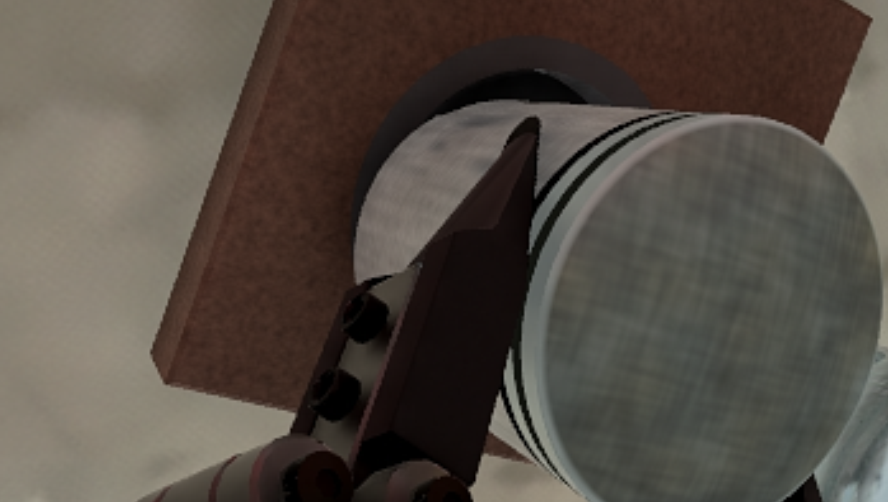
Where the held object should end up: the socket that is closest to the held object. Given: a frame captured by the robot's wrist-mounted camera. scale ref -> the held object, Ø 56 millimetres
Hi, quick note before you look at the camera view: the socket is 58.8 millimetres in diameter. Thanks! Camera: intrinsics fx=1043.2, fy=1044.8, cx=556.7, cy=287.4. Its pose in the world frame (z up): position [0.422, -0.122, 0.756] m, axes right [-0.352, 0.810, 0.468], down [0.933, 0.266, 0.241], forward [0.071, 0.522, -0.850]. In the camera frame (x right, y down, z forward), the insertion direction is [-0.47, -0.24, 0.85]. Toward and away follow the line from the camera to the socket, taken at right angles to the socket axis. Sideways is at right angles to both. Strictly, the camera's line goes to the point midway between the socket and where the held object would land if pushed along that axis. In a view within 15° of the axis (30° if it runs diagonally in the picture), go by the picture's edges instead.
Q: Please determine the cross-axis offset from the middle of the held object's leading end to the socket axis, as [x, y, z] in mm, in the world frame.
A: [-6.8, 7.3, 0.0]
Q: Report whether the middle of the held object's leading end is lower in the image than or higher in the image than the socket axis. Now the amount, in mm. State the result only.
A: Lower, 7.4 mm
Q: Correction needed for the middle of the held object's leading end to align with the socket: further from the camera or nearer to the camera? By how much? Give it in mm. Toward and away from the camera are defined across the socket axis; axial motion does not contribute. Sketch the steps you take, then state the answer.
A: Leading end at [499, 252], socket at [527, 222]
Gap along the axis ≈ 7.3 mm
Pushed straight in, it lands at [483, 244]
Its miss has a component of 30.6 px nearer to the camera
Scale that way ≈ 4.55 px/mm
Offset = 30.6 / 4.55 = 6.7 mm
Final answer: Further, 6.7 mm
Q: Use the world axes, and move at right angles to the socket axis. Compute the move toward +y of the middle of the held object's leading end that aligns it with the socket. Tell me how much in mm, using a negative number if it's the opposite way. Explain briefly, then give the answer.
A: Move toward the bottom of the picture ≈ -7.4 mm, along [1.00, -0.08, 0.00]
Move further from the camera ≈ 6.7 mm, along [0.08, 1.00, 0.00]
y: -7.4 × -0.08 + 6.7 × 1.0 = 7.3 mm
Final answer: 7.3
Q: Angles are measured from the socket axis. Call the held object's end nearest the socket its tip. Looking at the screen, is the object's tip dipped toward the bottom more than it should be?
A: Yes
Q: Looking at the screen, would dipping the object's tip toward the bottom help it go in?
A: No
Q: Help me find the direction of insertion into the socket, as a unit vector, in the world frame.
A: [0.00, 0.00, -1.00]
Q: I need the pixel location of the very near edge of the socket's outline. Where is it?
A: [398, 161]
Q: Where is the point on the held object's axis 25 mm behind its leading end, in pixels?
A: [564, 275]
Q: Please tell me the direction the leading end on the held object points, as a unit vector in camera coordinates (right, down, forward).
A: [-0.48, -0.18, 0.86]
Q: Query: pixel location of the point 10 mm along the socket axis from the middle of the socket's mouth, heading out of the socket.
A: [550, 232]
